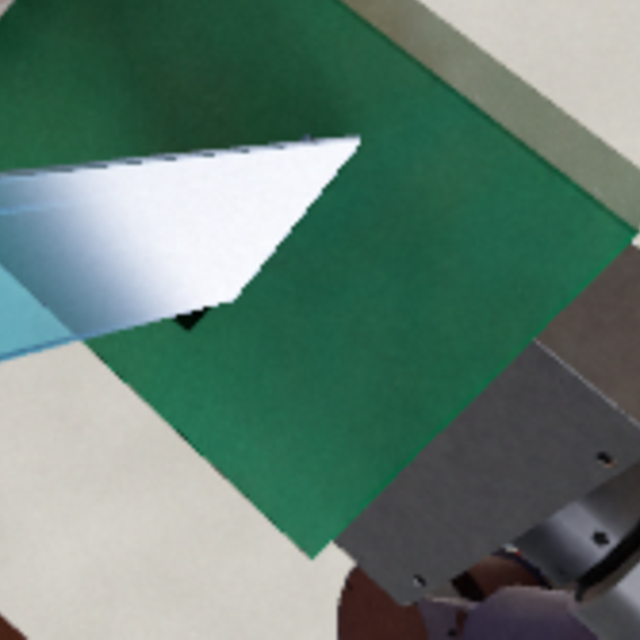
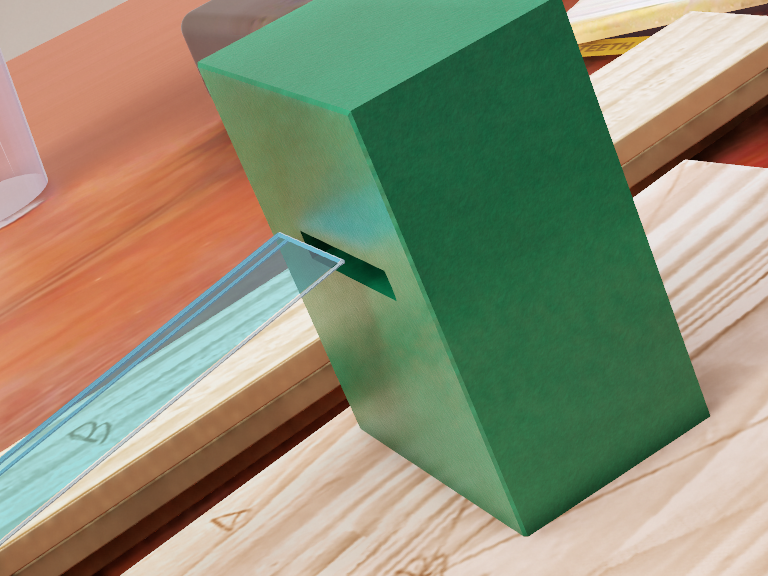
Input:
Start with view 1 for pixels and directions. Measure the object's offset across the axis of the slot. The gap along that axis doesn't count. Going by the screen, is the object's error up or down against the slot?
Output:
The error is up on the screen.

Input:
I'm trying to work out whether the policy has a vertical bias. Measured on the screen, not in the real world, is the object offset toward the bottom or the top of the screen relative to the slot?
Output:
Top

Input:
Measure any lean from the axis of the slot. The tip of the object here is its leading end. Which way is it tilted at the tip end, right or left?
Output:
right

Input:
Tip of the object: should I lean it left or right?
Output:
Left.

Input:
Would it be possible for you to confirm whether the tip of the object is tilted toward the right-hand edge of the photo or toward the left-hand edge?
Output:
It is tilted toward the right-hand edge.

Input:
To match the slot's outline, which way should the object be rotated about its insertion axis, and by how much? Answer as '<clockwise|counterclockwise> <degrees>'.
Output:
clockwise 3

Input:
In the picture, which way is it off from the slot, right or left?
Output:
right

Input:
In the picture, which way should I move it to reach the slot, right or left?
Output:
left

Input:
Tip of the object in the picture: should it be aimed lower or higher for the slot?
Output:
higher
